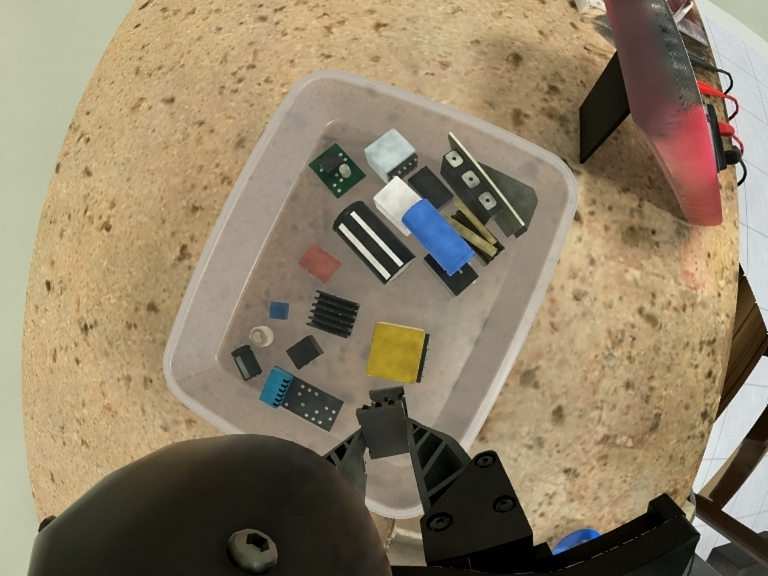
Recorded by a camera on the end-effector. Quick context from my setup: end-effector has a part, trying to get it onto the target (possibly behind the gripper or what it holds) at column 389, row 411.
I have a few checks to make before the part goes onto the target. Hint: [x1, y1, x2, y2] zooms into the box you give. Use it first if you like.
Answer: [320, 330, 490, 500]
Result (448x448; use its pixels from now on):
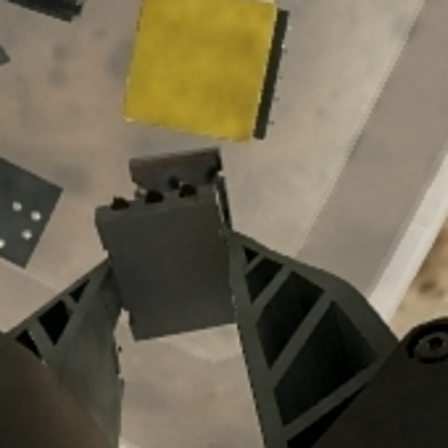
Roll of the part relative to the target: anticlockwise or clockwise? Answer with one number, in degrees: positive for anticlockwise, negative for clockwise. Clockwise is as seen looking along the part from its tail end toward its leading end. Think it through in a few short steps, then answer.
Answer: Across its leading end, its midline runs from [116, 268] to [231, 245]
Matched to the target, that would run from [115, 265] to [231, 248]
So it's rolled about 4° anticlockwise
Answer: 4
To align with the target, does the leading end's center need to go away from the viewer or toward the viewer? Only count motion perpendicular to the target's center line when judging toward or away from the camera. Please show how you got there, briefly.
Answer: Leading end at [173, 257], target at [183, 214]
Gap along the axis ≈ 44.7 mm
Pushed straight on, it lands at [190, 191]
Its miss has a component of 24.0 px toward the viewer
Scale that way ≈ 4.49 px/mm
Offset = 24.0 / 4.49 = 5.3 mm
Answer: away
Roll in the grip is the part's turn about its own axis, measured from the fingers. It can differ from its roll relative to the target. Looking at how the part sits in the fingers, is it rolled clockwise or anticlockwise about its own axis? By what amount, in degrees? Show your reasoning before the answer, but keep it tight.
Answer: Across its leading end, its midline runs from [116, 268] to [231, 245]
Square in the fingers, that would run from [116, 270] to [230, 244]
So it's rolled about 2° clockwise
Answer: 2° clockwise
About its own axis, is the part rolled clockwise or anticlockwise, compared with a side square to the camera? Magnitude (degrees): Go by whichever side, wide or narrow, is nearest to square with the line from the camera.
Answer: 13° anticlockwise
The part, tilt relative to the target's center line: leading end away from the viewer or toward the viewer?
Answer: toward
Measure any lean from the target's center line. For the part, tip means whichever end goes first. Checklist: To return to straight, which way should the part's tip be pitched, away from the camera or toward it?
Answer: The tip should be pitched 14° away from the camera.
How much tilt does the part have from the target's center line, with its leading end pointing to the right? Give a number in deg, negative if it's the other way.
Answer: -8
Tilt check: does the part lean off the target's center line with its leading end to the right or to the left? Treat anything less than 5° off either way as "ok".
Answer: left
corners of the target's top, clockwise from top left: [127, 162], [220, 149], [238, 263], [147, 275]
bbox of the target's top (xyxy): [127, 149, 238, 275]
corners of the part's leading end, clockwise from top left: [96, 206], [214, 182], [246, 304], [135, 325]
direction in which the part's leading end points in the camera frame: [0.00, -0.21, 0.98]
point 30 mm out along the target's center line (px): [171, 258]
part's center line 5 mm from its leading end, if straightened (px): [170, 267]
